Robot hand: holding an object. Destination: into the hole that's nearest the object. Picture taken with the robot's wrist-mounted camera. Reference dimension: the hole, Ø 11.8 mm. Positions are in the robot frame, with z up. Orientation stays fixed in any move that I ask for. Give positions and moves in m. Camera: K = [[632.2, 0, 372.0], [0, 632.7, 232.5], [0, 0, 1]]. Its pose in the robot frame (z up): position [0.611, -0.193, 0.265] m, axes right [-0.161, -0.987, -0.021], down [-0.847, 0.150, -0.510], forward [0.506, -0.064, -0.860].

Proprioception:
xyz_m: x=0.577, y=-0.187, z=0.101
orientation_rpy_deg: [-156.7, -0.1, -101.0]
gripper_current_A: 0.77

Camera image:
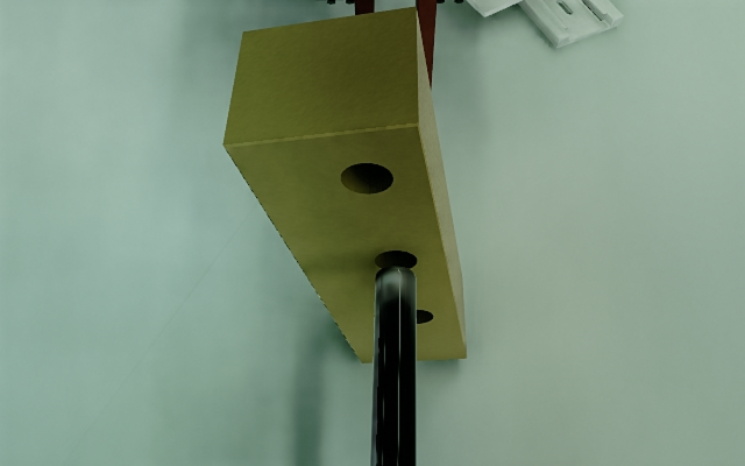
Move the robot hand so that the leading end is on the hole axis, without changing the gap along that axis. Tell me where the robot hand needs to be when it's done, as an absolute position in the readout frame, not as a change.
x=0.577, y=-0.187, z=0.099

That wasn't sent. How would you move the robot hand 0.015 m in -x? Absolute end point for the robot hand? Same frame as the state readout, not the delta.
x=0.562, y=-0.187, z=0.101
